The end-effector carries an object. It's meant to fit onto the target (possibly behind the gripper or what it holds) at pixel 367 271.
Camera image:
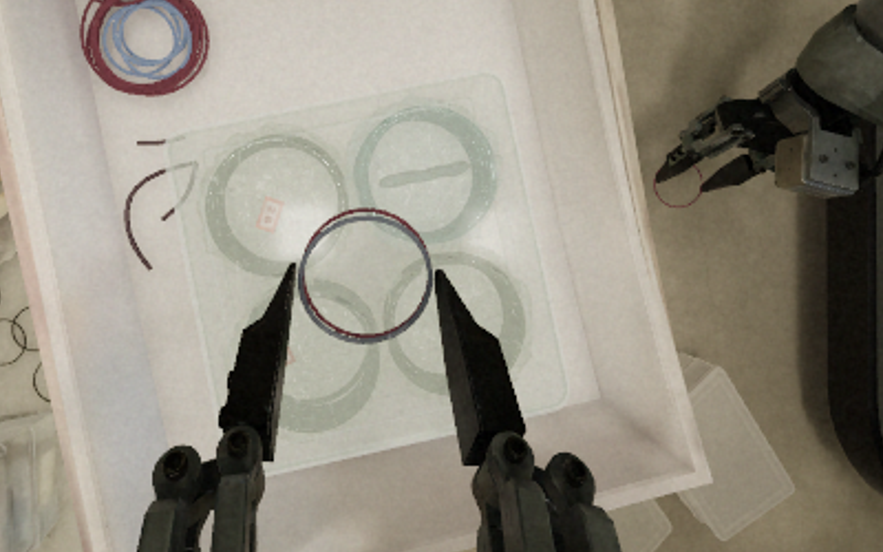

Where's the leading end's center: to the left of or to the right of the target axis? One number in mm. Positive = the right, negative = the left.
-1.6
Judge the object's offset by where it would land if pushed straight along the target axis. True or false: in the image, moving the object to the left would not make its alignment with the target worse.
False
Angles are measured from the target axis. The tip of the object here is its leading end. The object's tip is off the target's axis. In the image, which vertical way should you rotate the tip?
Down
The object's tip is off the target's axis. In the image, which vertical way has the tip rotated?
Up
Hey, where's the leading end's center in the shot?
(365, 280)
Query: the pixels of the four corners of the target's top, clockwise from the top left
(158, 133), (502, 64), (577, 408), (226, 487)
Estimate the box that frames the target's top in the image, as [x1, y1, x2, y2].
[158, 64, 577, 487]
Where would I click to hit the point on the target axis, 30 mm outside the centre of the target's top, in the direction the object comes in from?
(371, 288)
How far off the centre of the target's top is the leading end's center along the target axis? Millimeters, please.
Can't tell exactly when looking along the axis: probably 3 to 23 mm. A look from the side would settle it.
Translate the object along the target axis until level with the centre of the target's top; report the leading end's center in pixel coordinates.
(363, 270)
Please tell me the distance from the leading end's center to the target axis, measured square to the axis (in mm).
1.7
